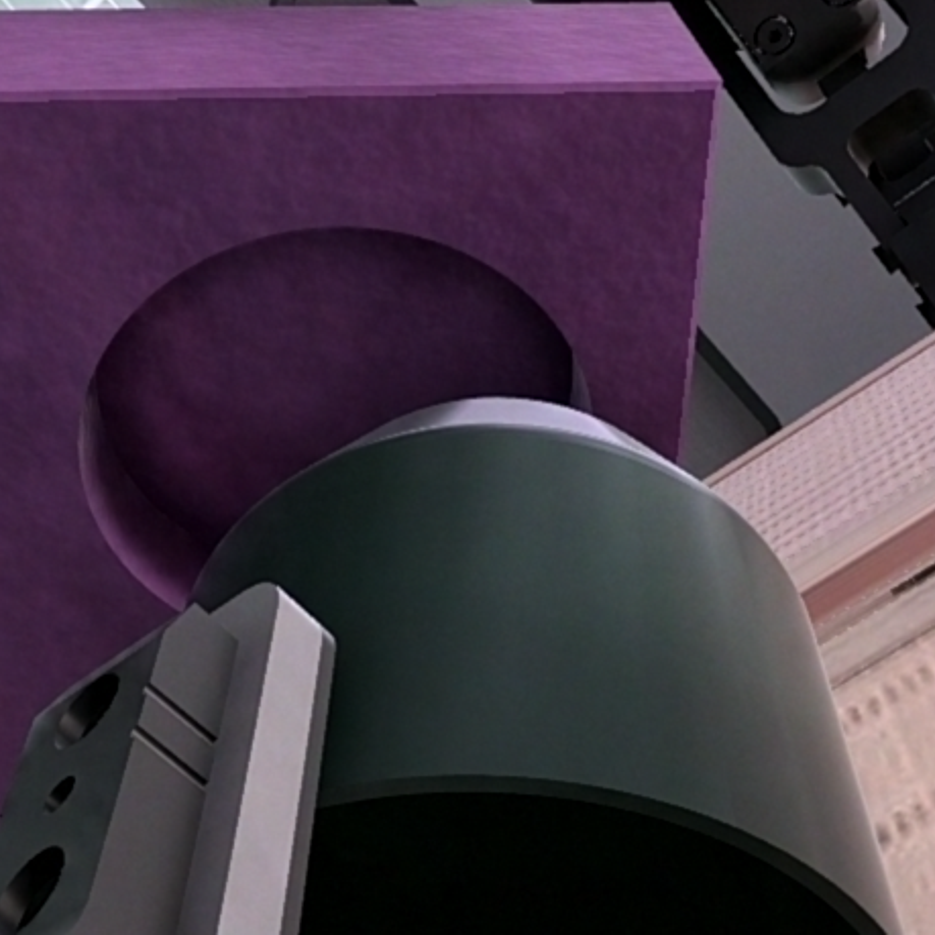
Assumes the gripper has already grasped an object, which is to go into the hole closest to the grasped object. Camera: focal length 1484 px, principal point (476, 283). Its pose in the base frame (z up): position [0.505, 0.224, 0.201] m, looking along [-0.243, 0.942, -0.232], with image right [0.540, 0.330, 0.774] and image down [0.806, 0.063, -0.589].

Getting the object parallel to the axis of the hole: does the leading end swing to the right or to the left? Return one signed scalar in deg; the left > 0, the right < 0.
7
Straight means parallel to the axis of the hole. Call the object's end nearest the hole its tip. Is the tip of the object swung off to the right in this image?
Yes.
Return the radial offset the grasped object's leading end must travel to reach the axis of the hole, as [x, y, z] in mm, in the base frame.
[-11.8, -10.0, -12.5]
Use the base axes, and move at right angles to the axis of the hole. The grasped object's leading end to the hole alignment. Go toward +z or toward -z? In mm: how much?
-z, 12.5 mm
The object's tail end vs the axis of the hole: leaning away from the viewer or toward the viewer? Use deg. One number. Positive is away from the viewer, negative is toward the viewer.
1
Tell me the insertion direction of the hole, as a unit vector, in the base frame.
[-0.65, 0.76, 0.00]
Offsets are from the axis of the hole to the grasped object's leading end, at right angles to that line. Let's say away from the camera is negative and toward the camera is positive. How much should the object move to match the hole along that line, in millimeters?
+5.5 mm
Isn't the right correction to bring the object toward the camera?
Yes
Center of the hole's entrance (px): (340, 456)
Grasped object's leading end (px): (499, 559)
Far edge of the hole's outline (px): (366, 649)
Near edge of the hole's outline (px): (310, 228)
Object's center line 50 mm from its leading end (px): (489, 899)
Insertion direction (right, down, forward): [-0.10, -0.47, 0.88]
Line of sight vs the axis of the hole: 35°
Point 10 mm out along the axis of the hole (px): (342, 501)
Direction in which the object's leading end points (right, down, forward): [0.03, -0.50, 0.87]
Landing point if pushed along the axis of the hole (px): (484, 473)
